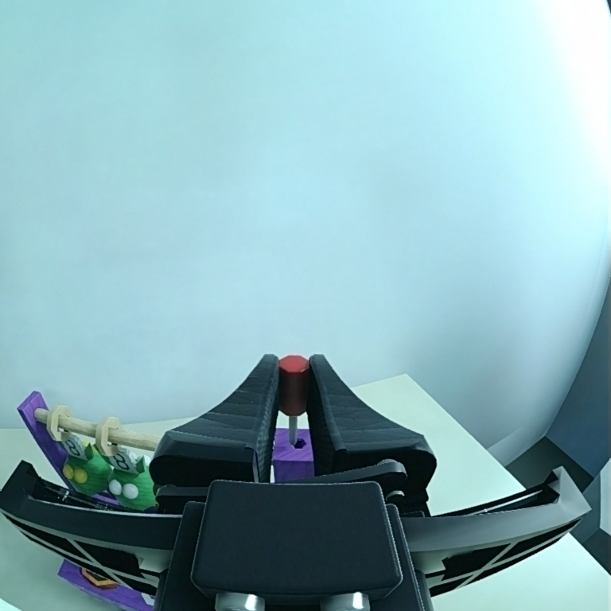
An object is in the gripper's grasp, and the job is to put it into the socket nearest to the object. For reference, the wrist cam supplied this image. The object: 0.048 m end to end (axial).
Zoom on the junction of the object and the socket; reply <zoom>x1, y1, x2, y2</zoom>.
<zoom>260, 380, 360, 480</zoom>
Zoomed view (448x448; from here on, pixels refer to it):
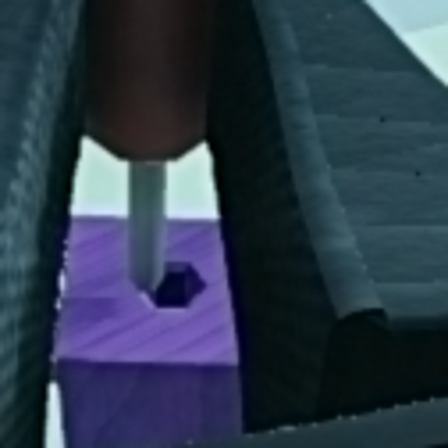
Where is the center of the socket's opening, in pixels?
(170, 284)
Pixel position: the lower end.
(145, 287)
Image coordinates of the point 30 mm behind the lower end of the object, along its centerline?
(148, 77)
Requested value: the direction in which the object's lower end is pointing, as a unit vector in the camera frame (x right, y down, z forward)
[-0.04, 0.93, 0.37]
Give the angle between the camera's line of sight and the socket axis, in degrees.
41°
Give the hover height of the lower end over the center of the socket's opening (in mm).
2.7 mm
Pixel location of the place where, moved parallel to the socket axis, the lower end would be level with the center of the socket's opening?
(145, 303)
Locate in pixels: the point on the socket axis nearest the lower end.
(170, 268)
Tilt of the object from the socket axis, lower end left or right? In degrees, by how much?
left, 1°
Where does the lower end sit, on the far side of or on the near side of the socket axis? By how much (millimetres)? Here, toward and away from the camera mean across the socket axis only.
near side, 2.8 mm
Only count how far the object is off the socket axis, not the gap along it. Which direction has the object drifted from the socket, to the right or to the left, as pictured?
It has drifted to the left.
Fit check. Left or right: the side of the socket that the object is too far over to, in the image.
Left
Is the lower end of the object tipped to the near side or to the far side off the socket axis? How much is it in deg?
near side, 1°
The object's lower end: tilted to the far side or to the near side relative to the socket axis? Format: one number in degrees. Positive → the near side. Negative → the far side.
1
